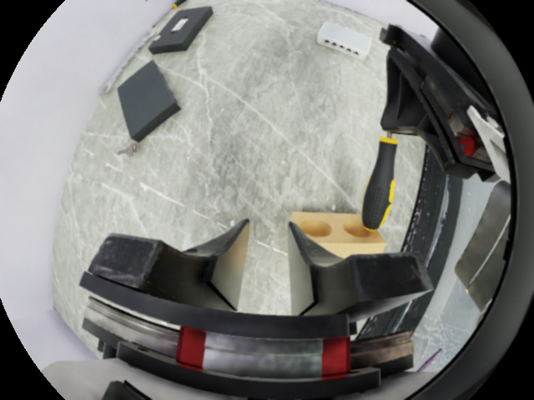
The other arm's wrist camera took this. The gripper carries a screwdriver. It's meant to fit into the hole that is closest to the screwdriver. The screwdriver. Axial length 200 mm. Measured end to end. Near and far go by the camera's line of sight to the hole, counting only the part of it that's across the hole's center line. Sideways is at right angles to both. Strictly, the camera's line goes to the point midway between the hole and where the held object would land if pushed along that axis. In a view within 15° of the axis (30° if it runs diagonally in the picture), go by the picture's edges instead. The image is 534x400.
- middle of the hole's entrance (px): (358, 228)
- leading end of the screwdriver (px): (370, 227)
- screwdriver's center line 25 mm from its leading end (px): (375, 208)
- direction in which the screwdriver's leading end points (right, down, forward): [-0.01, 0.91, 0.42]
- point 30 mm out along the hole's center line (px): (364, 205)
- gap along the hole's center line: 3 mm
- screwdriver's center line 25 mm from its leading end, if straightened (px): (376, 208)
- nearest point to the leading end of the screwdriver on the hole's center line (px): (358, 226)
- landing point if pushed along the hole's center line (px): (369, 229)
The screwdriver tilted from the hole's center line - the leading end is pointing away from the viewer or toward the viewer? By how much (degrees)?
1.4° toward
